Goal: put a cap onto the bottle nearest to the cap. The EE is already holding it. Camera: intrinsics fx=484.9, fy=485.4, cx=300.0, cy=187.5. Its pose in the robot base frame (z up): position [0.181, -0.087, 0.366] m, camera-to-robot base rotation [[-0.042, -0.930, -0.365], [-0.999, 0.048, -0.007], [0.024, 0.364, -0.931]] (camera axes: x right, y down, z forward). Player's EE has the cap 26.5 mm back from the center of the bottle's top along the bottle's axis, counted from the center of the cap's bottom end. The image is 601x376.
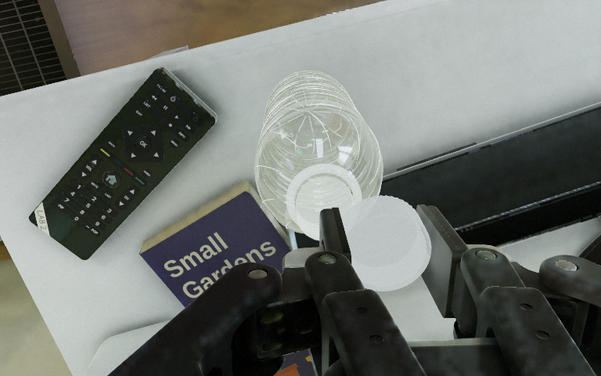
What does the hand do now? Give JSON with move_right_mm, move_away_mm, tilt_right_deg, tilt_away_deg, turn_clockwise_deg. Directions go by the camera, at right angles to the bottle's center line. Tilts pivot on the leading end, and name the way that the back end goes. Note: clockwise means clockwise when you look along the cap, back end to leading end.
{"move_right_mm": -16.6, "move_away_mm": -0.1, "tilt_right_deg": 0, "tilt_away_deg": -1, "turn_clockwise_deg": 0}
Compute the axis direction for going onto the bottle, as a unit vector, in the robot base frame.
[0.00, 0.00, -1.00]
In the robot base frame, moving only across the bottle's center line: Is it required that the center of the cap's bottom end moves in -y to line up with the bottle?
no
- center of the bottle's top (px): [326, 214]
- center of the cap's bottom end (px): [379, 234]
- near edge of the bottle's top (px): [318, 187]
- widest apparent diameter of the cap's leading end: 86 px
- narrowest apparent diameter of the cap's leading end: 75 px
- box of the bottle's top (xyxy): [296, 186, 356, 241]
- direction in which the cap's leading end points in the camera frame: [-0.02, -0.38, 0.92]
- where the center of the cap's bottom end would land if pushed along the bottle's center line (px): [367, 203]
